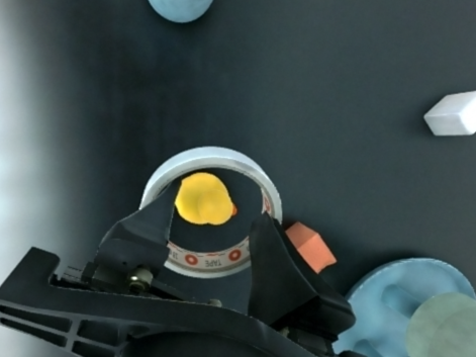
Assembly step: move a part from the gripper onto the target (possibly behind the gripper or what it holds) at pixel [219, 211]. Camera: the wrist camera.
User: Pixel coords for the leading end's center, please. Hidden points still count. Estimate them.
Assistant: [208, 208]
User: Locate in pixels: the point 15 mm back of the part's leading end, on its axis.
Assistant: [210, 221]
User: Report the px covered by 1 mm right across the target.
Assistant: 1.3
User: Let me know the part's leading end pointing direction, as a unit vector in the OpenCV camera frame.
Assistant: [-0.04, -0.40, 0.92]
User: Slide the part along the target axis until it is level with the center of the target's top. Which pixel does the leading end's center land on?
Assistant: [204, 202]
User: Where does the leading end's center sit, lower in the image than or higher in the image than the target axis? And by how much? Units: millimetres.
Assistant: higher, 6.8 mm
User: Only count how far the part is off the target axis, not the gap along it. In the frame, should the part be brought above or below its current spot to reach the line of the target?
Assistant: Below
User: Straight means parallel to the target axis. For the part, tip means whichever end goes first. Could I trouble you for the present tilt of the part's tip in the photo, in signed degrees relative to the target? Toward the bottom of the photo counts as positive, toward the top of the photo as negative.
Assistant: -17°
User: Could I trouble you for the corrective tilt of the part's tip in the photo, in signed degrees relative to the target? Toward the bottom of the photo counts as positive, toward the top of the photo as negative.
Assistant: +17°
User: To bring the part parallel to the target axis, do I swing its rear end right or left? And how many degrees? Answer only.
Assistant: right, 5°
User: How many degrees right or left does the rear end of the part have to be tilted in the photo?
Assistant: 5° right.
